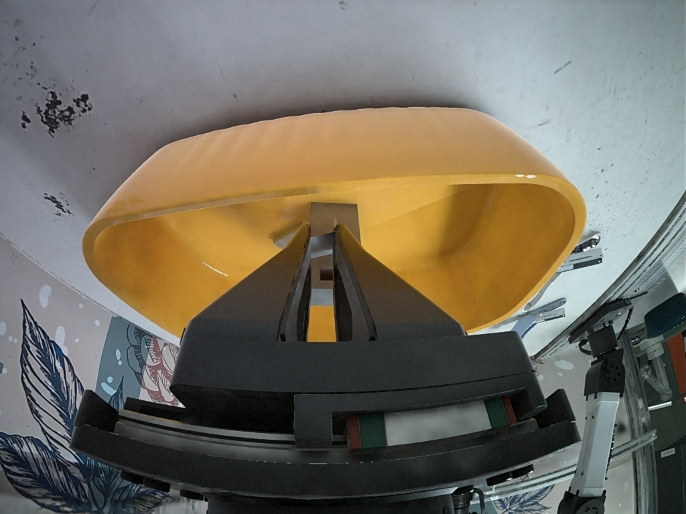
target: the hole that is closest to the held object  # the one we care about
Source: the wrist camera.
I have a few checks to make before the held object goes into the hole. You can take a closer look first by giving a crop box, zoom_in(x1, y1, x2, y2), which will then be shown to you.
zoom_in(240, 170, 380, 310)
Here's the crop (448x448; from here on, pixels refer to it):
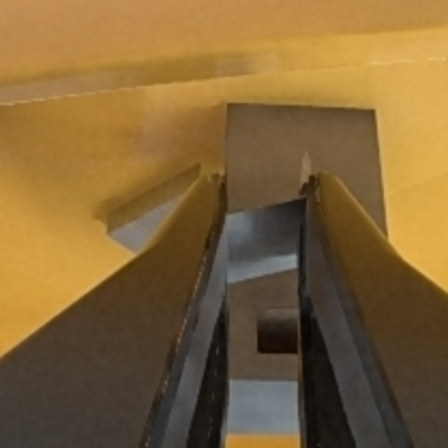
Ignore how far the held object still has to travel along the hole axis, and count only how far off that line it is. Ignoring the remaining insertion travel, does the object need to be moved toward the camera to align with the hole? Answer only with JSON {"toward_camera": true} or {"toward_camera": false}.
{"toward_camera": true}
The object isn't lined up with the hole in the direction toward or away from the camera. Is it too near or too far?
Too far
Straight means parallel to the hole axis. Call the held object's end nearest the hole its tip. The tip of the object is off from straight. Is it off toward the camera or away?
away
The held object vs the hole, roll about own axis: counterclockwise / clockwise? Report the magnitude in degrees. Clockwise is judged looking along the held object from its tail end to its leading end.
counterclockwise, 15 degrees
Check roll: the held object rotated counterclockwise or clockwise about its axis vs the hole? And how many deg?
counterclockwise, 15 degrees
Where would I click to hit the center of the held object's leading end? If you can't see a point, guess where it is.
[260, 256]
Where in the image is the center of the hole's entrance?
[304, 331]
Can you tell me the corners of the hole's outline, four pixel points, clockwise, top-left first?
[256, 308], [349, 310], [352, 355], [257, 353]
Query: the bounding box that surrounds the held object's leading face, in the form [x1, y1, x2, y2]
[213, 228, 306, 284]
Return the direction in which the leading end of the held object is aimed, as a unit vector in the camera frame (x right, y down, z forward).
[-0.09, 0.32, 0.94]
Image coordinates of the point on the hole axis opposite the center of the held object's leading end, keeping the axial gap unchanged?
[313, 283]
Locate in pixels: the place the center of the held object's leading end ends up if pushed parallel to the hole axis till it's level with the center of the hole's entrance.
[255, 305]
